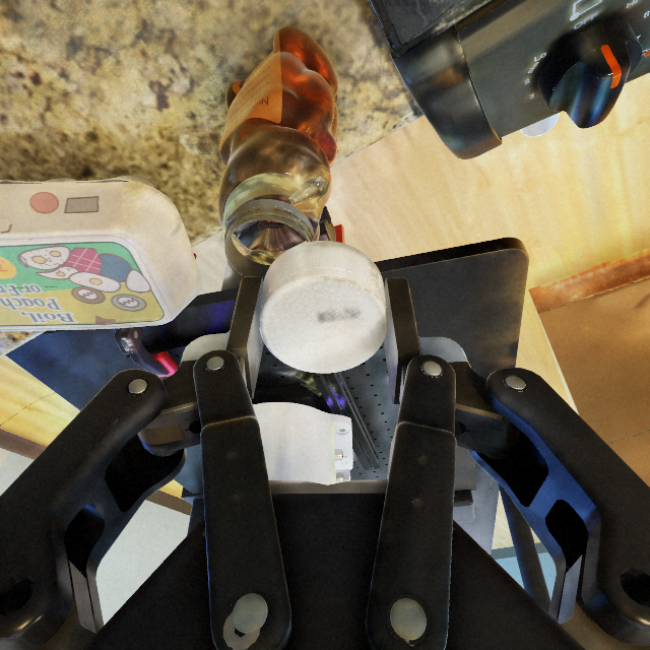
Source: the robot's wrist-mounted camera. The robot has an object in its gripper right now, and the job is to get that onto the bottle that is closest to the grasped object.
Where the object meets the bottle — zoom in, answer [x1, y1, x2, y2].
[160, 100, 490, 430]
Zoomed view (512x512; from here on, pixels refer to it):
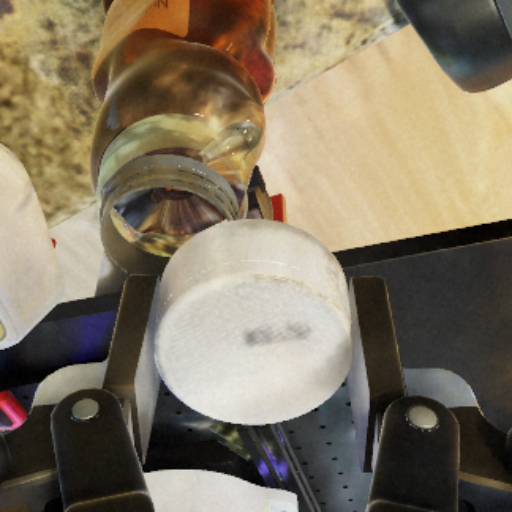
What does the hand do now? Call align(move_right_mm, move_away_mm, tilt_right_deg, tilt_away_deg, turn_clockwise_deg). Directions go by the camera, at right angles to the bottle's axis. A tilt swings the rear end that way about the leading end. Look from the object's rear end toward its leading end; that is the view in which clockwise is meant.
align(-20.2, 5.9, 1, 10, 0)
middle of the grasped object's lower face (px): [253, 300]
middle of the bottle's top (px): [168, 239]
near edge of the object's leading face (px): [262, 218]
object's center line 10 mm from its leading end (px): [253, 329]
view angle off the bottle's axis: 42 degrees
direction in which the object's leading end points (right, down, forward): [-0.01, -0.64, 0.77]
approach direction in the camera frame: [-0.01, -0.77, 0.64]
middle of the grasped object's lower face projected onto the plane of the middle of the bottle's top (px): [252, 226]
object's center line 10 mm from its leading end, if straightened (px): [253, 335]
